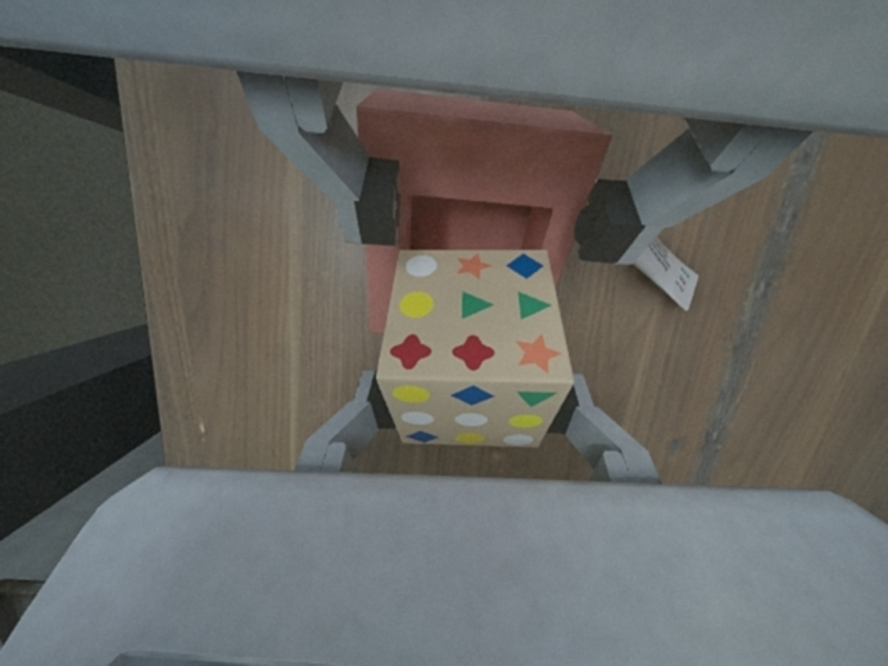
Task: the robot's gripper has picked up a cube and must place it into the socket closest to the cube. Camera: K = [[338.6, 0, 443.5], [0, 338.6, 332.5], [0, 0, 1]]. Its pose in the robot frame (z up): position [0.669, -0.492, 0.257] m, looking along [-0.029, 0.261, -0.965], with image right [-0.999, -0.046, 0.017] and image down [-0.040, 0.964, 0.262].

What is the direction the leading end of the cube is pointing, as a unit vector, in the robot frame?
[-0.03, -0.62, -0.78]
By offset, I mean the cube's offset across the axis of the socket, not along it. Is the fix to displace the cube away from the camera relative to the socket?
No
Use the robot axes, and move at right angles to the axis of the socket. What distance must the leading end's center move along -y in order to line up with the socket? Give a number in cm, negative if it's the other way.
0.93
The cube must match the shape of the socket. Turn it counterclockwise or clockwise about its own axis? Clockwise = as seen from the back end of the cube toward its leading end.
clockwise
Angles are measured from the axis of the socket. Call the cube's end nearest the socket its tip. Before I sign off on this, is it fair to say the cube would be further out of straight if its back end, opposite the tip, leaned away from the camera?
Yes
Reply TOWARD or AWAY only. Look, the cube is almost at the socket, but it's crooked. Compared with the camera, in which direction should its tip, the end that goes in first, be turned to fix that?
AWAY
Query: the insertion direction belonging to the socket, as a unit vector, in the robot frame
[0.01, -0.44, -0.90]
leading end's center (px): (470, 298)
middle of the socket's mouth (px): (470, 266)
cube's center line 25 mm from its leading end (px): (470, 345)
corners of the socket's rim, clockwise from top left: (407, 194), (554, 208), (518, 321), (404, 312)
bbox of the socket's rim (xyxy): [404, 194, 554, 321]
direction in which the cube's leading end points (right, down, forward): [0.05, -0.80, 0.59]
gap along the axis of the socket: 1.02 cm
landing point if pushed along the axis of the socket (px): (469, 286)
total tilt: 13°
